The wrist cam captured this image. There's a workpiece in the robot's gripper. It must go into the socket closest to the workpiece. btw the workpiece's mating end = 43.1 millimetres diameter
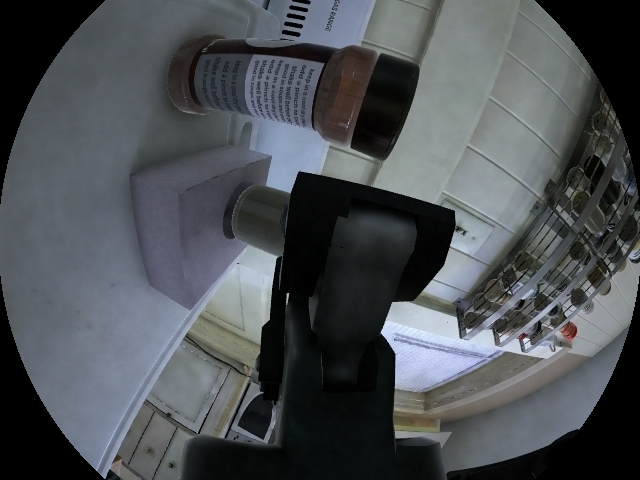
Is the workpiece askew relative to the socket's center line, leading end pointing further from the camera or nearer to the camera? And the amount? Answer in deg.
8° further

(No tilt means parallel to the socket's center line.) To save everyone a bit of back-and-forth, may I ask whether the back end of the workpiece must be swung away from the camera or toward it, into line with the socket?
Away

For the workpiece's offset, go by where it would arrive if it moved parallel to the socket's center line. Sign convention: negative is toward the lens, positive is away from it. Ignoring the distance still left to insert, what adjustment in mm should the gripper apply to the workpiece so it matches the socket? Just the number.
-5.5

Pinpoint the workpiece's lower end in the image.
(247, 212)

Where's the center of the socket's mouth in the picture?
(240, 209)

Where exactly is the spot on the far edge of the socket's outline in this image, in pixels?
(250, 213)

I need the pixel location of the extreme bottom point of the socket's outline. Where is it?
(229, 239)

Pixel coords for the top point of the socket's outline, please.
(251, 180)

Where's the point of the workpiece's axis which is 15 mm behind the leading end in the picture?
(264, 218)

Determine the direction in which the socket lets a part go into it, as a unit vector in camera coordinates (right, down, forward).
[-0.94, -0.34, 0.03]

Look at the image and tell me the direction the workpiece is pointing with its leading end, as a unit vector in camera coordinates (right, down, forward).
[-0.93, -0.33, 0.17]

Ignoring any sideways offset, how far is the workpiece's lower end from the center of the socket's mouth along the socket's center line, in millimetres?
3.6 mm

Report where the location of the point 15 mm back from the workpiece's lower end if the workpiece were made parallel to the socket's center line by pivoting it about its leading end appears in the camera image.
(265, 218)

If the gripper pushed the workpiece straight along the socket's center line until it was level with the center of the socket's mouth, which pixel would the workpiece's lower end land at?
(243, 210)
